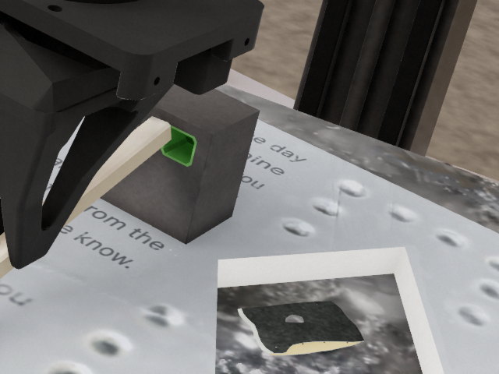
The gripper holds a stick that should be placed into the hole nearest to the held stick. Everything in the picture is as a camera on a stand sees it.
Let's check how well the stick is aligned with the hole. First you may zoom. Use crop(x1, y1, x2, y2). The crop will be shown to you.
crop(70, 80, 210, 220)
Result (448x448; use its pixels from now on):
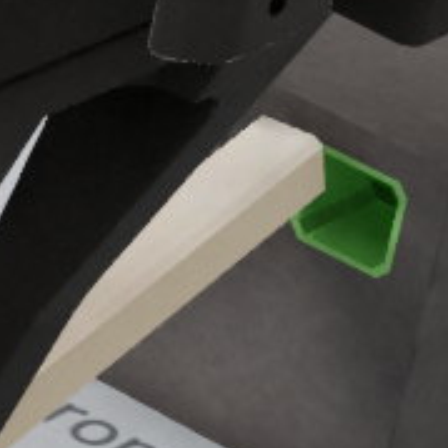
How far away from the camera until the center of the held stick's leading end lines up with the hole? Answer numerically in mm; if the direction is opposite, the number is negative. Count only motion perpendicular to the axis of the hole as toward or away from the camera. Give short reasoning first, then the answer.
Leading end at (290, 155), hole at (348, 210)
Gap along the axis ≈ 4.2 mm
Pushed straight in, it lands at (312, 145)
Its miss has a component of 4.2 px away from the camera
Scale that way ≈ 6.96 px/mm
Offset = 4.2 / 6.96 = 0.6 mm
Final answer: -0.6
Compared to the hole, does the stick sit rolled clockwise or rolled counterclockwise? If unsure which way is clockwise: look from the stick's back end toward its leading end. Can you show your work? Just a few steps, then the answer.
Across its leading end, its midline runs from (258, 141) to (323, 168)
Matched to the hole, that would run from (258, 138) to (323, 171)
So it's rolled about 6° counterclockwise
Final answer: Counterclockwise
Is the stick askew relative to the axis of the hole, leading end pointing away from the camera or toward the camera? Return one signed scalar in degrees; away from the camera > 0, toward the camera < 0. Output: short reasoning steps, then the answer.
Leading end at (290, 155)
30 mm back along its center line: (123, 289)
If it were straight, that would be at (131, 229)
The difference has a component of 40.1 px away from the camera
At about 7.07 px/mm, that's 40.1 / 7.07 = 5.7 mm
Its back end leans asin(5.7 / 30) = 11° that way, so its leading end points toward the camera
Final answer: -11
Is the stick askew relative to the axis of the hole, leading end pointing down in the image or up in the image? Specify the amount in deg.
10° up
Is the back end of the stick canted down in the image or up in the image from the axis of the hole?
Down
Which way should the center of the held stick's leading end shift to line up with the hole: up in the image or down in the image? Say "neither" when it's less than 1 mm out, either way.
Down
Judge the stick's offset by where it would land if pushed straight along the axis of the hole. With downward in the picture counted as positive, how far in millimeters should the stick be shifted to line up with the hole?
+8.4 mm
